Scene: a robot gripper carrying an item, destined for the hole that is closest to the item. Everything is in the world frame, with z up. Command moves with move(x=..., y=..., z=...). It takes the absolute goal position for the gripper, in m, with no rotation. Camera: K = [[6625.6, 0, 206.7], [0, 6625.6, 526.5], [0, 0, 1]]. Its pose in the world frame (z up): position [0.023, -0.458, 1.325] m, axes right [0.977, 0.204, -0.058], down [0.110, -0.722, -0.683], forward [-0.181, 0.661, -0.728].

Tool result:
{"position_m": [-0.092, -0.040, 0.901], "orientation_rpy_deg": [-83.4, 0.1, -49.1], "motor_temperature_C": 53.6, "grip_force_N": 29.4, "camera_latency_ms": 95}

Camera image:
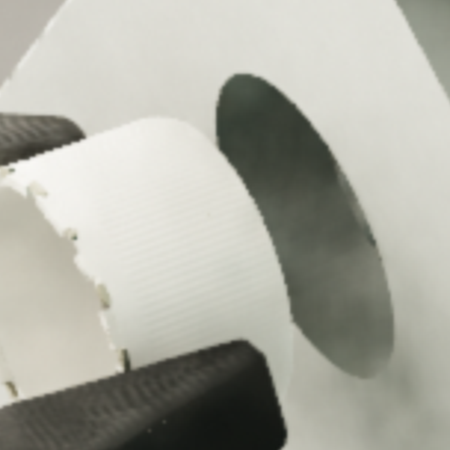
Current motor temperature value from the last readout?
53.6 C

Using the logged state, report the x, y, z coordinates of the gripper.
[-0.092, -0.040, 0.901]
